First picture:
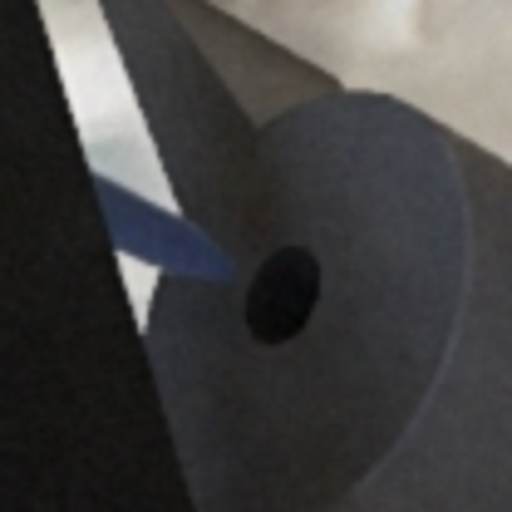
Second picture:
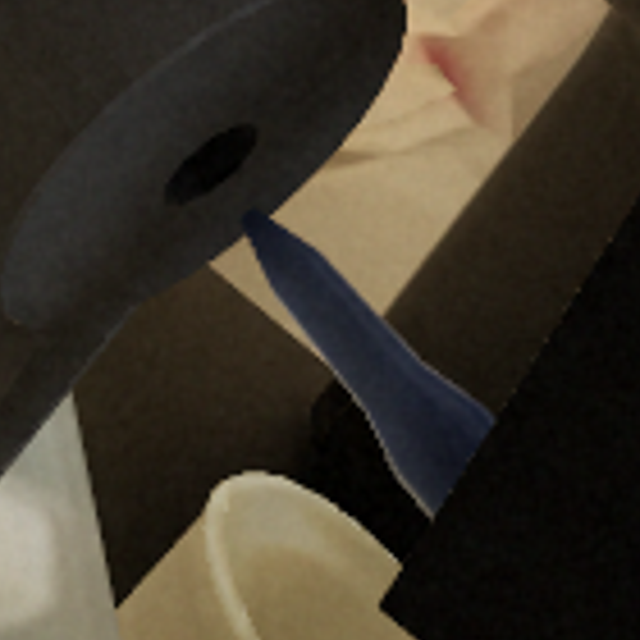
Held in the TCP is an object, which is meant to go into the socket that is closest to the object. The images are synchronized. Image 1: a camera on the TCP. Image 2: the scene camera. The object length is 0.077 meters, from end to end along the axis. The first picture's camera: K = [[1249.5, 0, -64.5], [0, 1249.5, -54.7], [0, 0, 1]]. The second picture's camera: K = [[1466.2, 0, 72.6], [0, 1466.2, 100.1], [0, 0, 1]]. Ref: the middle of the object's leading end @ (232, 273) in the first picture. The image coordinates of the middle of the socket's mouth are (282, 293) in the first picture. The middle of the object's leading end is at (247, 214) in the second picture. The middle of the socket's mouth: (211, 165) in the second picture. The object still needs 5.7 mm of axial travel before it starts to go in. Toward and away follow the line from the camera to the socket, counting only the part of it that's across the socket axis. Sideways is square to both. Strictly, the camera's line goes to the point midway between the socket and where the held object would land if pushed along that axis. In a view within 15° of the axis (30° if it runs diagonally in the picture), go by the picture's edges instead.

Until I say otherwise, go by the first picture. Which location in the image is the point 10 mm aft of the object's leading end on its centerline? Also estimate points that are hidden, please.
(159, 238)

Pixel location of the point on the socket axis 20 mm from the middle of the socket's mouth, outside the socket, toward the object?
(137, 219)

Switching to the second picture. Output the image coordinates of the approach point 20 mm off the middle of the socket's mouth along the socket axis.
(342, 323)

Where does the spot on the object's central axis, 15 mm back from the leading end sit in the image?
(349, 334)

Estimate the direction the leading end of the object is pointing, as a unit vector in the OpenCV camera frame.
[-0.58, -0.71, 0.41]

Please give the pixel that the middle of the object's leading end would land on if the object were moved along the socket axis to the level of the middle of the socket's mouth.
(212, 171)

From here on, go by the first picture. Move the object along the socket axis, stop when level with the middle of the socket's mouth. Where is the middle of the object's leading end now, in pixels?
(272, 294)

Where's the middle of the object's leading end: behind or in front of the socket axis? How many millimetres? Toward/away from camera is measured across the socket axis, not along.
2 mm behind

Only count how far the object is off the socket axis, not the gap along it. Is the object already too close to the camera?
No

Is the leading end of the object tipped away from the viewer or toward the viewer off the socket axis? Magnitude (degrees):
1.1° toward

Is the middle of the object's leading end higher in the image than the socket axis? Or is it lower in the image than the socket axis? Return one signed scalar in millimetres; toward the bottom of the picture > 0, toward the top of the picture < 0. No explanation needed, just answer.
1

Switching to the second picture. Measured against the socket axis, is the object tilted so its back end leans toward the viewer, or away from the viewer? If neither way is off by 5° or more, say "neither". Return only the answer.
neither
